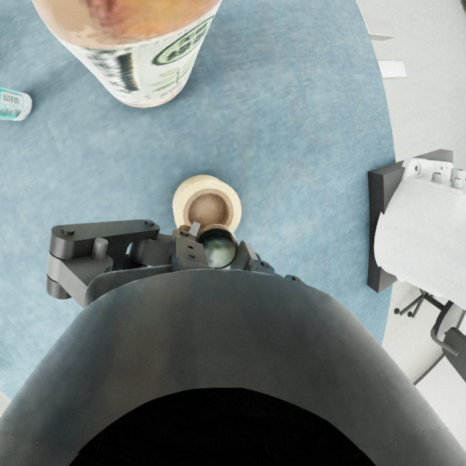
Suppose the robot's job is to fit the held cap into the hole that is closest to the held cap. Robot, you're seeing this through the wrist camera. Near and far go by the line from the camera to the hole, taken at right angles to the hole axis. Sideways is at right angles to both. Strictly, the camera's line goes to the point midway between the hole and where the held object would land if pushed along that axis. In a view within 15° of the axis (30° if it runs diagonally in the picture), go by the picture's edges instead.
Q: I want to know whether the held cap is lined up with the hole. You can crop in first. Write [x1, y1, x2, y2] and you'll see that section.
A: [130, 190, 270, 330]
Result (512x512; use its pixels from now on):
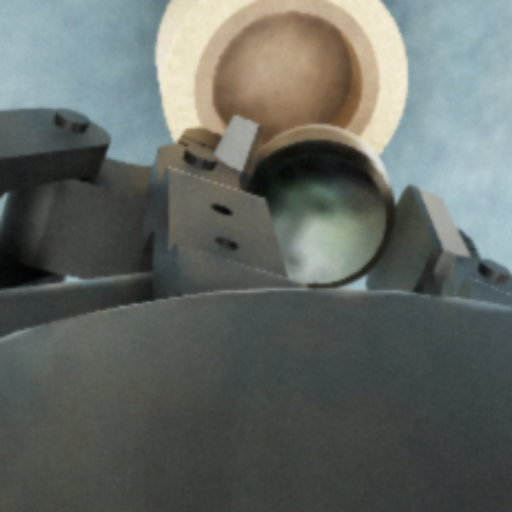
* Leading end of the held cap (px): (316, 197)
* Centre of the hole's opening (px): (288, 87)
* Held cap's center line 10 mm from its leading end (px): (316, 214)
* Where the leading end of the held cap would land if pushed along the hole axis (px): (301, 169)
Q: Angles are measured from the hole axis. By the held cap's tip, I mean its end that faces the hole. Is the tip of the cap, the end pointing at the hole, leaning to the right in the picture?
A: Yes
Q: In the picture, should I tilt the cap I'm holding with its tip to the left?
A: Yes
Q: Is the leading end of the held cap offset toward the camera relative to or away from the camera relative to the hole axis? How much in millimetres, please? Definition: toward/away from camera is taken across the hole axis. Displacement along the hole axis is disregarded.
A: Away, 17.5 mm
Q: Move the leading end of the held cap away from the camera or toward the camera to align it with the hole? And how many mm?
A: Toward, 17.5 mm
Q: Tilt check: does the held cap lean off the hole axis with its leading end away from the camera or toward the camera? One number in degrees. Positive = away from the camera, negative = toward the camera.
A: 10
